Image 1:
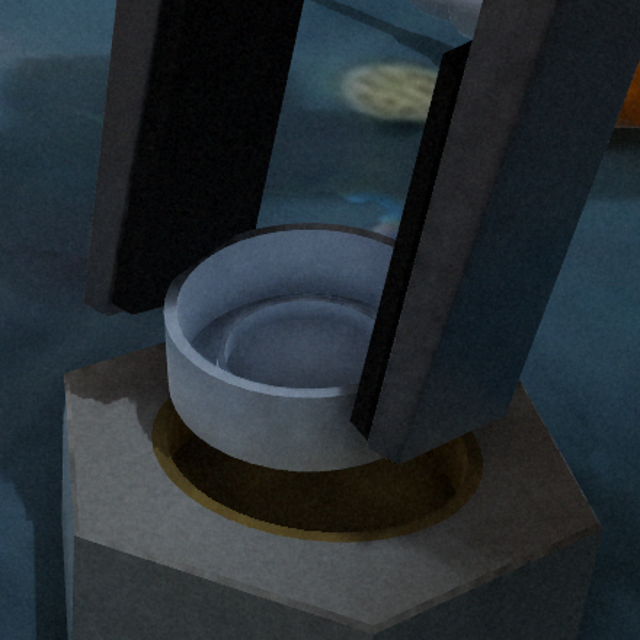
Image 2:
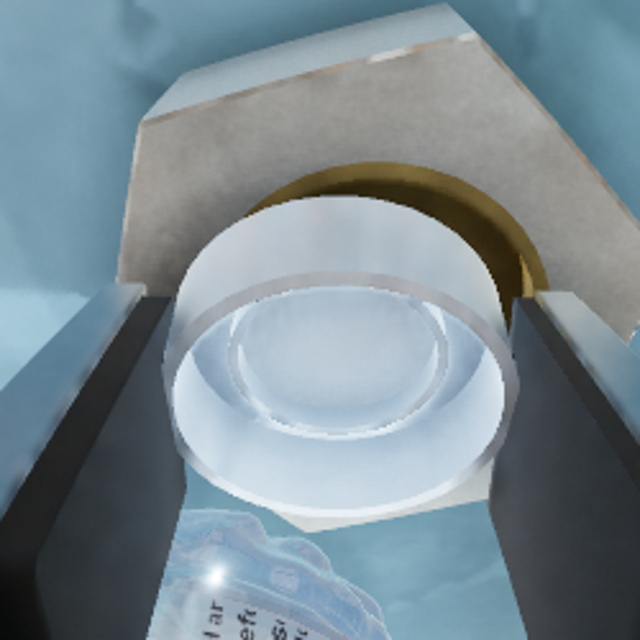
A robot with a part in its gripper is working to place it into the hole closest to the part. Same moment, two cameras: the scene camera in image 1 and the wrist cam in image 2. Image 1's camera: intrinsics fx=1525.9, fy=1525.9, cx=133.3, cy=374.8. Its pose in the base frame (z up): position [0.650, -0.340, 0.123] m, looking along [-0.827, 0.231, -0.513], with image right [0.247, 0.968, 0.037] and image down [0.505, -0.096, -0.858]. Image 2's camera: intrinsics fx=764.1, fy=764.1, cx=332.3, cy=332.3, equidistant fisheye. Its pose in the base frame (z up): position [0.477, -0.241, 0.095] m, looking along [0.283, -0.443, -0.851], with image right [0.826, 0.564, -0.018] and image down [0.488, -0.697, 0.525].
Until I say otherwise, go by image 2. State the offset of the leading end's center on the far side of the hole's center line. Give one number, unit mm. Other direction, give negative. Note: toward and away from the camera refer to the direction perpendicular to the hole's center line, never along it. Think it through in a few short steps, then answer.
Image 2: leading end at (337, 329), hole at (376, 331)
Image 1: leading end at (307, 382), hole at (316, 442)
Let g be the gap along the axis, d the offset away from image 2's camera, and s the offset to the right in image 2
s ≈ -4.2 mm
In image 2 it looks -0.4 mm out along the axis: 0.52 g + 0.85 d + 0.04 s = -0.4
In image 1 it looks 7.2 mm out along the axis: 0.84 g - 0.47 d - 0.27 s = 7.2
Solving: g = 5.3 mm, d = -3.5 mm
So: -3.5

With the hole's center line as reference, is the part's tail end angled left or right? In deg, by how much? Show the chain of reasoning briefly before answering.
Leading end at (337, 329)
10 mm back along its center line: (338, 399)
If it were straight, that would be at (336, 385)
The difference has a component of 1.5 px right
At about 10.54 px/mm, that's 1.5 / 10.54 = 0.1 mm
Its tail end leans asin(0.1 / 10) = 1° that way, so its leading end points left
So: Right, 1°

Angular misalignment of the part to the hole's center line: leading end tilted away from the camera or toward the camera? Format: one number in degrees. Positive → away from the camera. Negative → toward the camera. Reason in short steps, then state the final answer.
Leading end at (337, 329)
10 mm back along its center line: (338, 399)
If it were straight, that would be at (336, 385)
The difference has a component of 15.6 px away from the camera
At about 8.51 px/mm, that's 15.6 / 8.51 = 1.8 mm
Its tail end leans asin(1.8 / 10) = 10° that way, so its leading end points toward the camera
So: -10

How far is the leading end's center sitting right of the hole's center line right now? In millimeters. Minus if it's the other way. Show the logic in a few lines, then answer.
Leading end at (337, 329), hole at (376, 331)
Gap along the axis ≈ 5.2 mm
Pushed straight in, it lands at (338, 304)
Its miss has a component of 37.9 px left
Scale that way ≈ 8.93 px/mm
Offset = 37.9 / 8.93 = 4.2 mm
So: -4.2

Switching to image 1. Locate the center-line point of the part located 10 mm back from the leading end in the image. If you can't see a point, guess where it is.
(307, 317)

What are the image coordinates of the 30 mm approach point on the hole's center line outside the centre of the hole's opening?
(342, 218)

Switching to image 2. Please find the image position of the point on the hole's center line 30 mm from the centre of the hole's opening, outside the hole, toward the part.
(387, 523)

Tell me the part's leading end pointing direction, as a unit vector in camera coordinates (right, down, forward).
[0.00, -0.67, 0.74]

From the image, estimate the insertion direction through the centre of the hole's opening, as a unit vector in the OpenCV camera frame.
[0.02, -0.53, 0.85]

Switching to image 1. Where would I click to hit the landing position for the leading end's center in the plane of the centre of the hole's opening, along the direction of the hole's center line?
(303, 418)

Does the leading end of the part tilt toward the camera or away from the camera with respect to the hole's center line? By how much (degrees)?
Away, 10°

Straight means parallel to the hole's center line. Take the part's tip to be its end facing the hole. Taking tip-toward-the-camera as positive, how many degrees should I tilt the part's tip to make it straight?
10 degrees

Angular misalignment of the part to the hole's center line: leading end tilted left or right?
Right

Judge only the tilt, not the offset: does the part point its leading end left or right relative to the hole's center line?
Right
